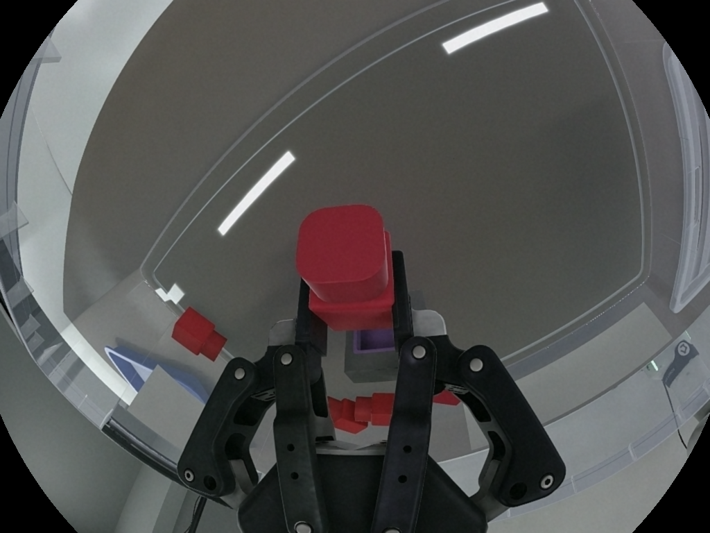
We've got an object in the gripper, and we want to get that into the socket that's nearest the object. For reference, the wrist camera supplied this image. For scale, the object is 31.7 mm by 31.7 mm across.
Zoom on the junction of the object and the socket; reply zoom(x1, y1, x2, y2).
zoom(260, 160, 530, 430)
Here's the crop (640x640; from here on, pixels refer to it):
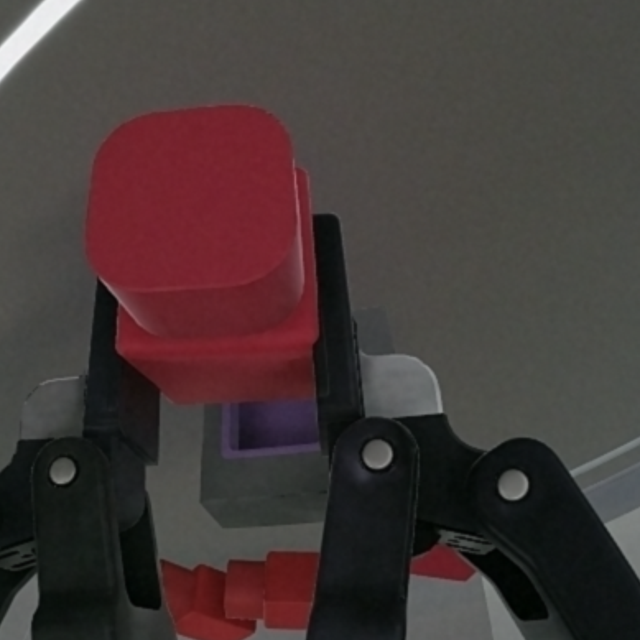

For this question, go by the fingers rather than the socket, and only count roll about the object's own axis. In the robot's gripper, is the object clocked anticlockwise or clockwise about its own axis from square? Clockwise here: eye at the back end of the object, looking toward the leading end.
clockwise

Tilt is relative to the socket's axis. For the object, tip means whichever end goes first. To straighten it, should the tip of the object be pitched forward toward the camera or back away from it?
The tip should be pitched forward toward the camera.

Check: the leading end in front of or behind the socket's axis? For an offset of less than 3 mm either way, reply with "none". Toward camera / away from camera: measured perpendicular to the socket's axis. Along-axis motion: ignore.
in front
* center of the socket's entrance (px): (288, 391)
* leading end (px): (244, 329)
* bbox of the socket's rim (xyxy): [229, 335, 351, 451]
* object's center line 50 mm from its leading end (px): (198, 217)
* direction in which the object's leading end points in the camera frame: [0.16, 0.43, 0.89]
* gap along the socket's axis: 46 mm
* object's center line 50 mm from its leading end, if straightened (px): (174, 151)
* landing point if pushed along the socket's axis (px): (280, 421)
